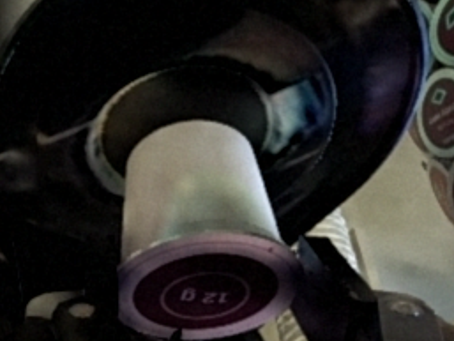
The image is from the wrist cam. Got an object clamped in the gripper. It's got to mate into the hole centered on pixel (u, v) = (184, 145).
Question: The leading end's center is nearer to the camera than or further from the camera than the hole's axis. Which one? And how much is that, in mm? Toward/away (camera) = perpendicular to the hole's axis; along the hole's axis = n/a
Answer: further, 5.8 mm
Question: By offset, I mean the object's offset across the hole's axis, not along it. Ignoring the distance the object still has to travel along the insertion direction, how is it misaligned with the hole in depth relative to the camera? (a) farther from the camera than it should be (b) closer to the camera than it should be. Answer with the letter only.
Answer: a
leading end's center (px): (189, 166)
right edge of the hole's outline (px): (281, 128)
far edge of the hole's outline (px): (193, 205)
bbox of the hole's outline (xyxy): [90, 67, 280, 206]
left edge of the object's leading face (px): (127, 176)
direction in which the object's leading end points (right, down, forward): [-0.03, -0.85, 0.52]
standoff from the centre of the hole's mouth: 2.9 mm
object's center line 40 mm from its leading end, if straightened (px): (205, 280)
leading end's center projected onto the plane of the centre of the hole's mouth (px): (188, 159)
